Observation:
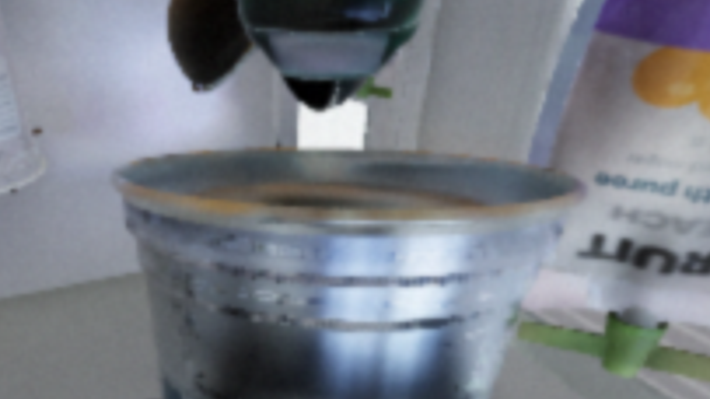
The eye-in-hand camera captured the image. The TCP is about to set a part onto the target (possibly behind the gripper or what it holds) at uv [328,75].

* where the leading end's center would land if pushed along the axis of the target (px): (339, 63)
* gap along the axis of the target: 21.2 mm
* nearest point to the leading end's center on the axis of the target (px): (319, 188)

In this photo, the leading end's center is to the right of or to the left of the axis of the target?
right

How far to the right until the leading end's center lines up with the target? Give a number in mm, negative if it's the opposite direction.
-2.0
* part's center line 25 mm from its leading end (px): (322, 276)
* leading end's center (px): (331, 167)

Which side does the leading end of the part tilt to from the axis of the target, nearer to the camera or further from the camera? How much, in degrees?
11° further

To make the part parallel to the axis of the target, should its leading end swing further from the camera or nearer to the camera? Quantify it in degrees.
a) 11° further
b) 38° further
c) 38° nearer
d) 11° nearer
d

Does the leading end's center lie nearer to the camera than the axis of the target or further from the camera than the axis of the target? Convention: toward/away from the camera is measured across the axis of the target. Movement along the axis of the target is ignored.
further
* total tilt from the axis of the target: 11°
